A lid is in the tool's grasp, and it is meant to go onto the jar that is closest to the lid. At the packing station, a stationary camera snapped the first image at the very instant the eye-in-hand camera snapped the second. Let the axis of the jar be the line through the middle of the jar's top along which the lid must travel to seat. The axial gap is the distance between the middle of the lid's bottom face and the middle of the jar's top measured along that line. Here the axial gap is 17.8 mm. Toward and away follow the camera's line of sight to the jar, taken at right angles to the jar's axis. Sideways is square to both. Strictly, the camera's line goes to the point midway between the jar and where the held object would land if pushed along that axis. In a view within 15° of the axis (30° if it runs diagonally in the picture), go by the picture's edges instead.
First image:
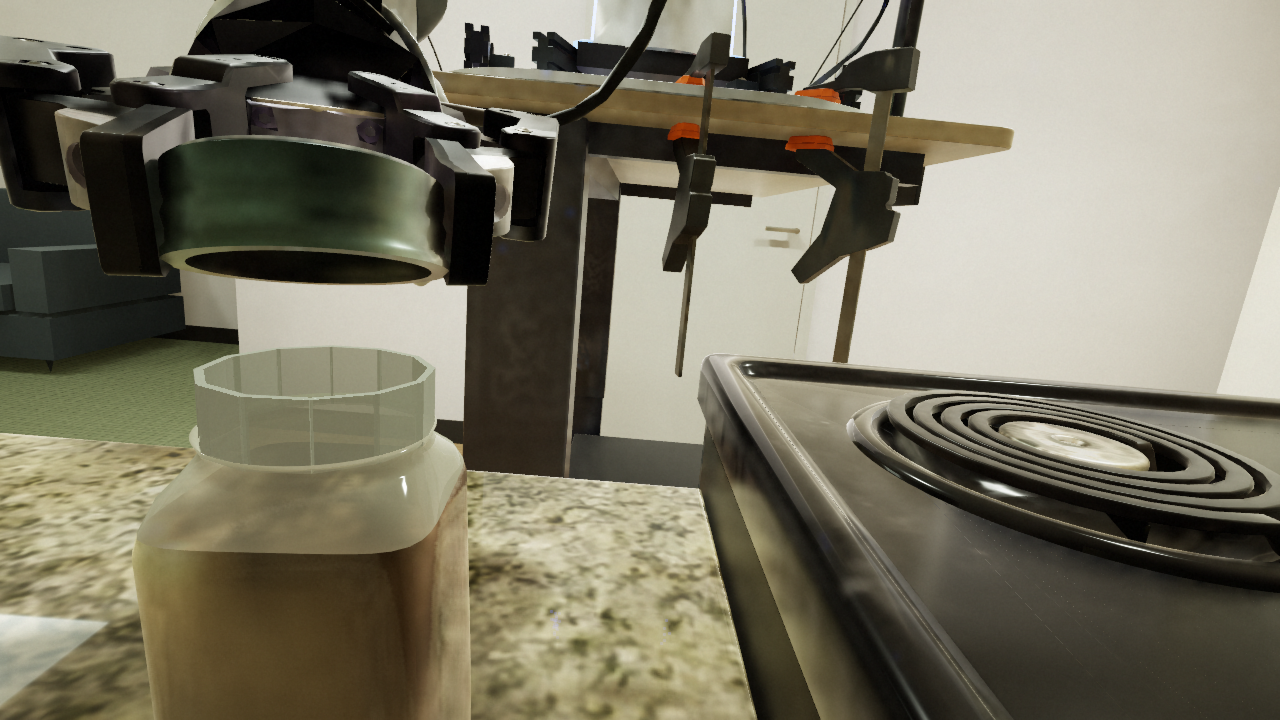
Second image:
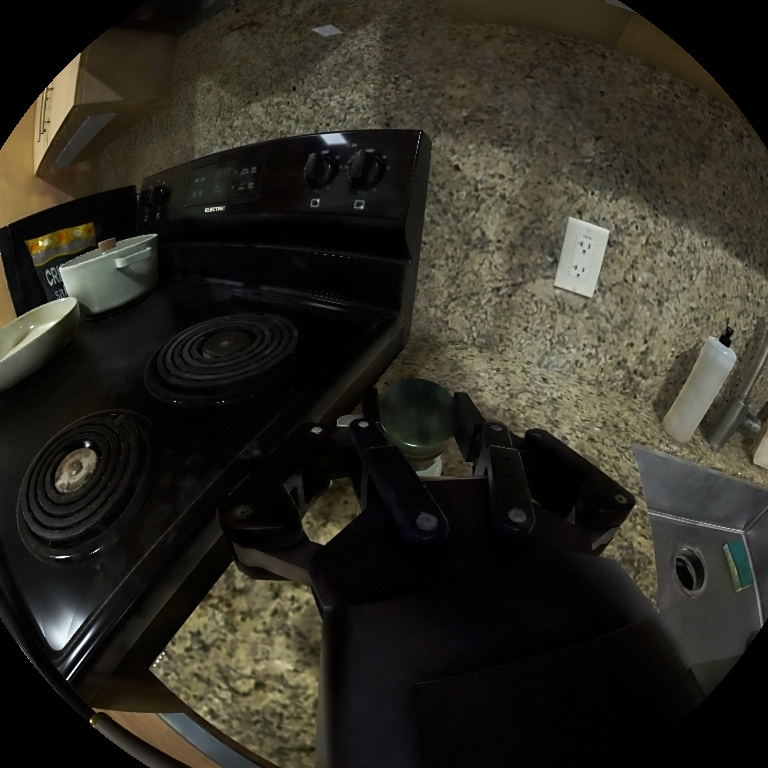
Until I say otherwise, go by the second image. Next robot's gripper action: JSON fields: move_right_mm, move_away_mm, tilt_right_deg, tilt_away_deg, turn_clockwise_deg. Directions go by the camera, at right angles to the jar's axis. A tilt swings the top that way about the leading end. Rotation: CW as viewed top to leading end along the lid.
{"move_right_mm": -0.1, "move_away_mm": -0.2, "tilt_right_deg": -4, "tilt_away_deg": 14, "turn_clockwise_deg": 0}
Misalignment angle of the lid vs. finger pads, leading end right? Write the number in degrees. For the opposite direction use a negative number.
0
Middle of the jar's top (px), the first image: (322, 368)
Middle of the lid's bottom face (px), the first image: (319, 270)
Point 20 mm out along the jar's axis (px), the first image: (319, 258)
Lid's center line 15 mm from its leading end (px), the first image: (316, 185)
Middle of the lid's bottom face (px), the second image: (413, 426)
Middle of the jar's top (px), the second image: (409, 448)
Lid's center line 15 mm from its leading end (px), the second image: (418, 410)
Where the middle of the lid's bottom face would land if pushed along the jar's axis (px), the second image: (409, 448)
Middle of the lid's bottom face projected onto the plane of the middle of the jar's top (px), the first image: (321, 368)
